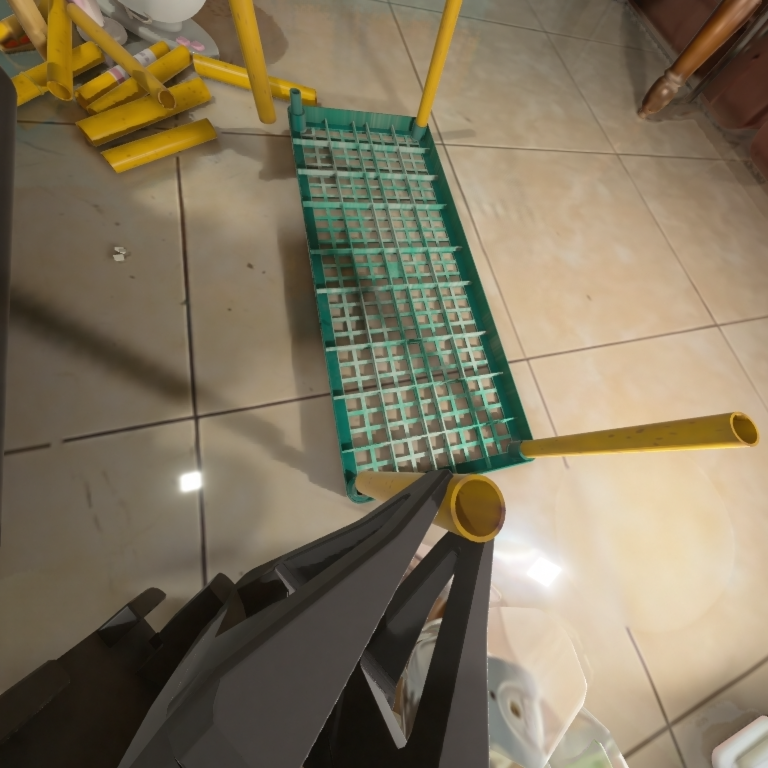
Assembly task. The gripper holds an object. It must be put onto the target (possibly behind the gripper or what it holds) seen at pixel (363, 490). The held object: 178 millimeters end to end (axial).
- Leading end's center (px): [365, 482]
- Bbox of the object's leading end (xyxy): [355, 471, 376, 493]
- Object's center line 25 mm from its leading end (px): [371, 483]
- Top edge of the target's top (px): [363, 481]
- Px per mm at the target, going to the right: 1.1
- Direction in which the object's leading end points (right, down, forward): [-0.26, 0.29, 0.92]
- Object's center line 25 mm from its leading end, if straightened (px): [369, 483]
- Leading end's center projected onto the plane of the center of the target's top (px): [365, 482]
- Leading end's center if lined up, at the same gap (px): [363, 490]

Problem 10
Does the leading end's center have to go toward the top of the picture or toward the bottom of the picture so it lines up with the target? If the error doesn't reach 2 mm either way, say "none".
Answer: Down

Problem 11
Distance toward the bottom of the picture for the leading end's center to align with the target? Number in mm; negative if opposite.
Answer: 7.3

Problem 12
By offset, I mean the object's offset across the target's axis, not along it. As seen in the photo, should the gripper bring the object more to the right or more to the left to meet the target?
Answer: It should bring it more to the left.

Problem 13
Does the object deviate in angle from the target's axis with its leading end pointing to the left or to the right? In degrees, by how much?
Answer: 4° left
